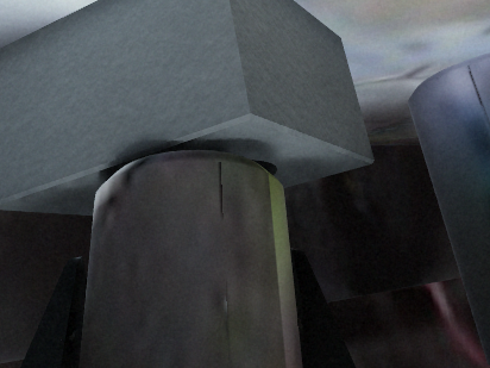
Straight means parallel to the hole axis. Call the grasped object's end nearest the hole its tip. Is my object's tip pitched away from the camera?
Yes.
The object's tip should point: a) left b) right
a
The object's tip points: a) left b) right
b
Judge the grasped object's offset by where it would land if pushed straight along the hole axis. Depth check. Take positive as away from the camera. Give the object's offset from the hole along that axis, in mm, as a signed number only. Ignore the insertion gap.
-16.5
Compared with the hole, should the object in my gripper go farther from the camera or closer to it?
It should go farther from the camera.
